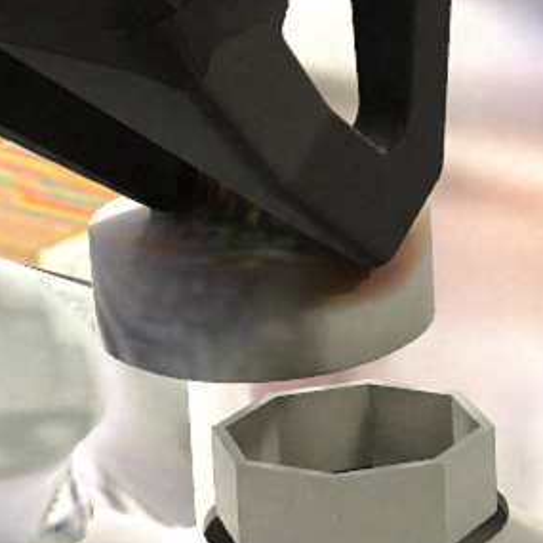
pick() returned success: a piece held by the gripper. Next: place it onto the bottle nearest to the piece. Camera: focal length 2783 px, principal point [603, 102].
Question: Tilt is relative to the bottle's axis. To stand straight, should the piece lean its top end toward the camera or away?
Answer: away
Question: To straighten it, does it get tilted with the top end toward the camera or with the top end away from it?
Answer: Top away
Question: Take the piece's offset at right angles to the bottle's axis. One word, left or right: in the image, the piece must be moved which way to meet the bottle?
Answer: right
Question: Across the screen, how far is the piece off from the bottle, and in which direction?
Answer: 8.9 mm to the left
